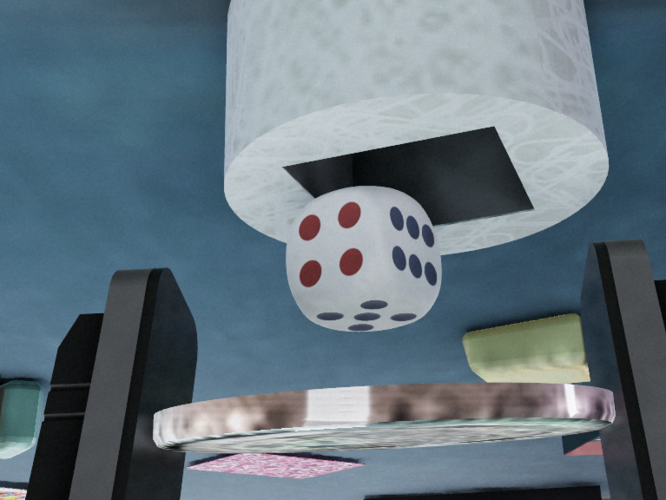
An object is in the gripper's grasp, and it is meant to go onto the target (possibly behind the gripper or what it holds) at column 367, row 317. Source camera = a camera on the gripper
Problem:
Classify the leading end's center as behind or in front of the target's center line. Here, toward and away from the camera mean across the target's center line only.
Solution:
in front
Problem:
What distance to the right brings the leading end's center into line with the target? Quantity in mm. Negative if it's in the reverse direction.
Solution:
-2.0
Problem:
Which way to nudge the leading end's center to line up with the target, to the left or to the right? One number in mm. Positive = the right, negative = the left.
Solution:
-2.0
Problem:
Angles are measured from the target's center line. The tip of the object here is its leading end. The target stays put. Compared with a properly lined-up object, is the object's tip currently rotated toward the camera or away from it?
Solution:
The tip is rotated 7° toward the camera.
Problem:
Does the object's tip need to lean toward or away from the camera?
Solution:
It needs to lean away from the camera.
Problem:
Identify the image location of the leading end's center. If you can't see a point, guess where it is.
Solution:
(385, 408)
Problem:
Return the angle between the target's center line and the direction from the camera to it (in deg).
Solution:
73°
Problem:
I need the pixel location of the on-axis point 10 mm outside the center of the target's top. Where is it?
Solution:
(369, 384)
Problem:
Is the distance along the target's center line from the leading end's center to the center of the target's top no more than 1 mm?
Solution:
no
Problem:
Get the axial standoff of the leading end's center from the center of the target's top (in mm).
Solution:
15.0 mm
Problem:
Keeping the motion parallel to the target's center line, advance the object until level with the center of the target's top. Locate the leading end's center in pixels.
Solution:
(380, 301)
